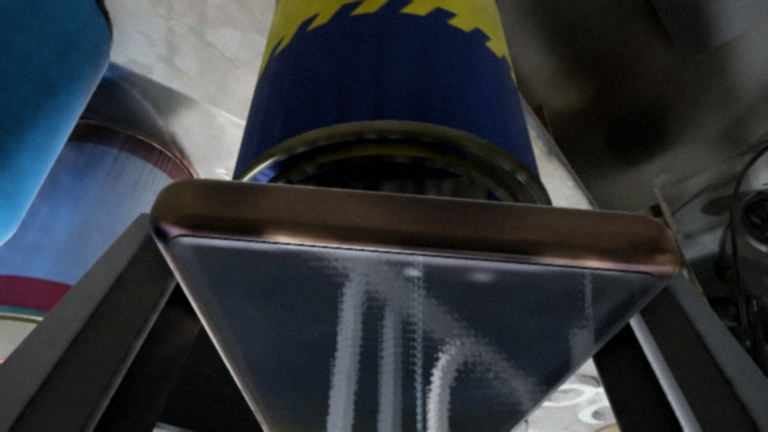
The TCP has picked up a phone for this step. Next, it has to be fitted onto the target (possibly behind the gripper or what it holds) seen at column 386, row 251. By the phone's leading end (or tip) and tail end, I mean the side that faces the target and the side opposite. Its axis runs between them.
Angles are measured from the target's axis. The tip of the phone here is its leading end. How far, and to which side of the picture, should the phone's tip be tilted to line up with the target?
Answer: 3° to the left

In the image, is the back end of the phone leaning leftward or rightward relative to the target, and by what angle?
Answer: Leftward, 3°

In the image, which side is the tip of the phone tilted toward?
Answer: Right

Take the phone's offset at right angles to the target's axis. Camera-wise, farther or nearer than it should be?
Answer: Nearer

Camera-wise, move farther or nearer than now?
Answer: Farther
